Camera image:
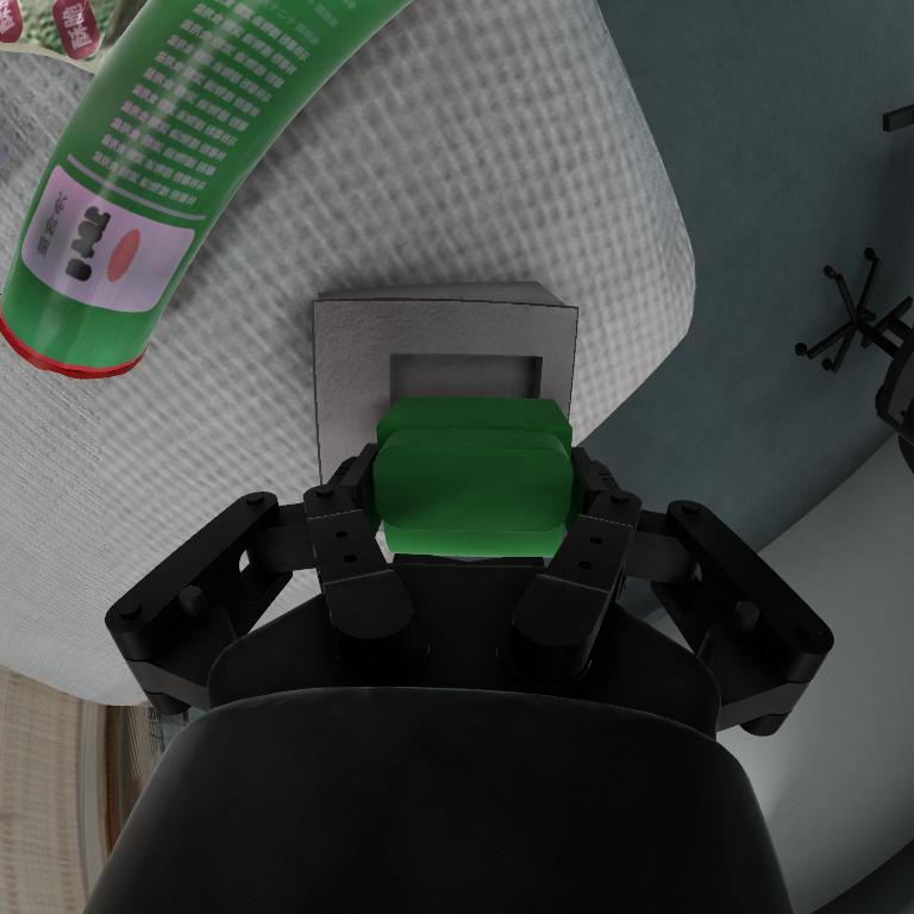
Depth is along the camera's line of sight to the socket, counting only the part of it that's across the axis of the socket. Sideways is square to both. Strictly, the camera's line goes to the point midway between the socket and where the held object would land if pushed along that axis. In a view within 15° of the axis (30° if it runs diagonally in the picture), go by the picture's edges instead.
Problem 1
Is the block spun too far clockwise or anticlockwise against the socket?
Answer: anticlockwise
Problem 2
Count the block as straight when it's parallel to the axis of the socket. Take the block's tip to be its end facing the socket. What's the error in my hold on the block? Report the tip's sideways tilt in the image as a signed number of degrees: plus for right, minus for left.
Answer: 10°
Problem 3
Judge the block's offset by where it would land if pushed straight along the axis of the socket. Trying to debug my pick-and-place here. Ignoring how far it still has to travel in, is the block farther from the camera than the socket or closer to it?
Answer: Farther
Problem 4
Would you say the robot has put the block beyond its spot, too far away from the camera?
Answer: Yes
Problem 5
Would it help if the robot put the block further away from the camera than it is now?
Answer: No
